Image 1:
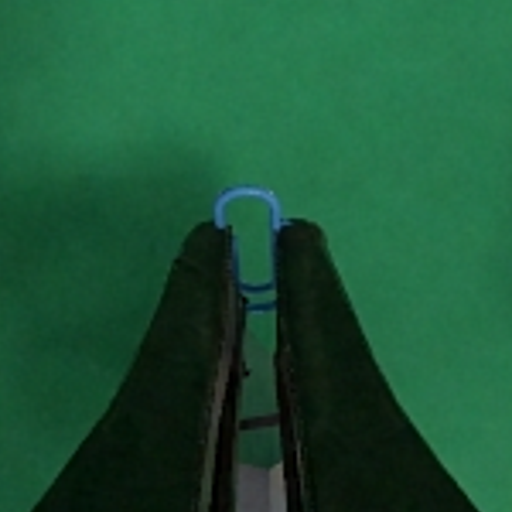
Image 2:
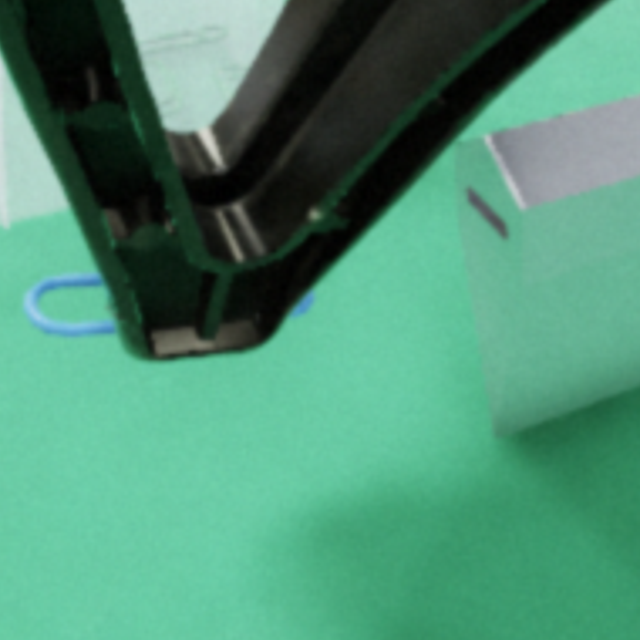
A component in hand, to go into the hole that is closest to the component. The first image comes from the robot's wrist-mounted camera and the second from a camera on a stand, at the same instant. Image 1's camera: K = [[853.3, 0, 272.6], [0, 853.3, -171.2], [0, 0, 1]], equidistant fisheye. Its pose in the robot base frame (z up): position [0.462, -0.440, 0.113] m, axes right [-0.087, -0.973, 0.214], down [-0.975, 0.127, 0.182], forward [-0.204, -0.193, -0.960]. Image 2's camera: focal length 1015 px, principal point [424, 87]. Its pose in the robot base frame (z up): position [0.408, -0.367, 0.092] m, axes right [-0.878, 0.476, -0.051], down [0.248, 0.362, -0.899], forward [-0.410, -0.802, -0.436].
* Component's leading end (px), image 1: [257, 310]
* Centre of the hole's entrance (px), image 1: [255, 422]
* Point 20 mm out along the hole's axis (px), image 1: [252, 327]
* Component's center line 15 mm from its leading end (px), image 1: [254, 252]
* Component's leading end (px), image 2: [313, 285]
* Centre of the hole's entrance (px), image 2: [486, 211]
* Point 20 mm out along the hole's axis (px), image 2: [308, 263]
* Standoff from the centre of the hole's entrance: 19.5 mm
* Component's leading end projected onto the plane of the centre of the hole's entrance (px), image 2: [481, 235]
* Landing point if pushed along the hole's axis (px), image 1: [259, 402]
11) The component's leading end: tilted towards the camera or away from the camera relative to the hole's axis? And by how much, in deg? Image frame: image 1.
19° away
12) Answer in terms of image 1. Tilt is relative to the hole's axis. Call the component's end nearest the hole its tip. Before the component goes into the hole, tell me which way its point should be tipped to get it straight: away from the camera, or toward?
Toward
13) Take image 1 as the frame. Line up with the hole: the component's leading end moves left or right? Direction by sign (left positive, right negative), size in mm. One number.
0.7
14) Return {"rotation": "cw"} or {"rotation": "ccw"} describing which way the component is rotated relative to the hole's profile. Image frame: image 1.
{"rotation": "cw"}
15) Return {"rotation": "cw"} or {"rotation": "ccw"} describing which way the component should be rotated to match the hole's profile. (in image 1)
{"rotation": "ccw"}
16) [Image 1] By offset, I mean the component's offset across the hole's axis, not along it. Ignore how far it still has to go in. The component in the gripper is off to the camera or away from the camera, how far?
Away from the camera, 4.0 mm.
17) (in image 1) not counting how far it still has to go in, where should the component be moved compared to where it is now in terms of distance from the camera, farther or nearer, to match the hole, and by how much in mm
nearer, 4.0 mm
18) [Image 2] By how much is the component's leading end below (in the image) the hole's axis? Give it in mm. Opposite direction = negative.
2.3
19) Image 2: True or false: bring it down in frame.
False
